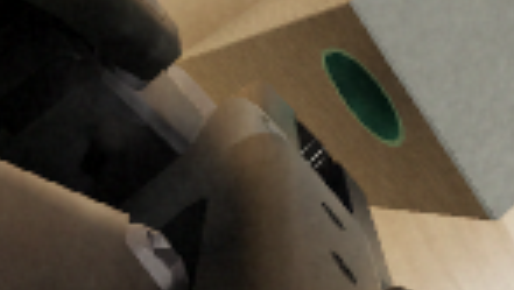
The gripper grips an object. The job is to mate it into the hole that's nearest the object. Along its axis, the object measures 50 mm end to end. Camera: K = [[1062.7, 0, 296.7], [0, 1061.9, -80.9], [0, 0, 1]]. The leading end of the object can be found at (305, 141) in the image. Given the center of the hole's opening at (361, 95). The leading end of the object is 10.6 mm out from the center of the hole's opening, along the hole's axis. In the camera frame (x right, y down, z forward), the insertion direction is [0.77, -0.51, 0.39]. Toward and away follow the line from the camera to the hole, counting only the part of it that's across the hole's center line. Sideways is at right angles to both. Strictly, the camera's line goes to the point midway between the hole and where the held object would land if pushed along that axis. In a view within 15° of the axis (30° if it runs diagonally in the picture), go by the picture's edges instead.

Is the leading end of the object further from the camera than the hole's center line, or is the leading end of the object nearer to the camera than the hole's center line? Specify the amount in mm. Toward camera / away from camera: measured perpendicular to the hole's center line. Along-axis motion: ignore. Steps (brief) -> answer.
Leading end at (305, 141), hole at (361, 95)
Gap along the axis ≈ 10.6 mm
Pushed straight in, it lands at (362, 97)
Its miss has a component of 0.1 px nearer to the camera
Scale that way ≈ 2.46 px/mm
Offset = 0.1 / 2.46 = 0.0 mm
So: 0.0 mm
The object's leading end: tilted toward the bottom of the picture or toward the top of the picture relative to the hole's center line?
Up
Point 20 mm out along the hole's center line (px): (249, 180)
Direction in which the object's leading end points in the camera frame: [0.70, -0.61, 0.38]
